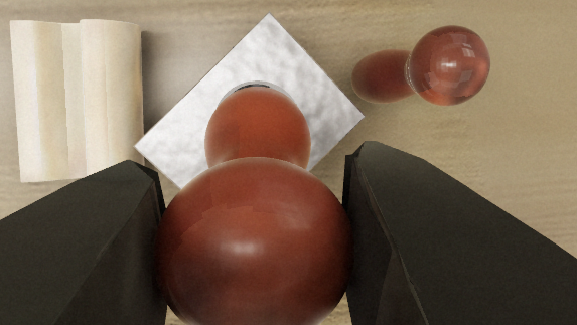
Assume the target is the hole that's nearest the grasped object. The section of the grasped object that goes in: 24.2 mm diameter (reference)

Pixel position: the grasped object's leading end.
(258, 131)

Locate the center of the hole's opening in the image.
(258, 125)

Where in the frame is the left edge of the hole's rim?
(212, 125)

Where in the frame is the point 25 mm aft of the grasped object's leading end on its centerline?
(257, 179)

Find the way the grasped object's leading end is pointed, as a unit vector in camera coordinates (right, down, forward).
[-0.08, -0.43, 0.90]

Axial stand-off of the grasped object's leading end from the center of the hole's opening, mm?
Hard to tell from nearly end-on: about 22 to 36 mm. A side view would settle it.

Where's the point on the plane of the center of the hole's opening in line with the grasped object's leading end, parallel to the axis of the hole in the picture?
(257, 125)

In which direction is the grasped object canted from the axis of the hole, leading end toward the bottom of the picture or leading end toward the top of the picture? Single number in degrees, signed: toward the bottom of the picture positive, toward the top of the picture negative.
-17

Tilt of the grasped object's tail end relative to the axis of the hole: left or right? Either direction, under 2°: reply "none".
none

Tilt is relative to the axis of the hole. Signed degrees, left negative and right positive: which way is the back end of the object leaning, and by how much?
-2°
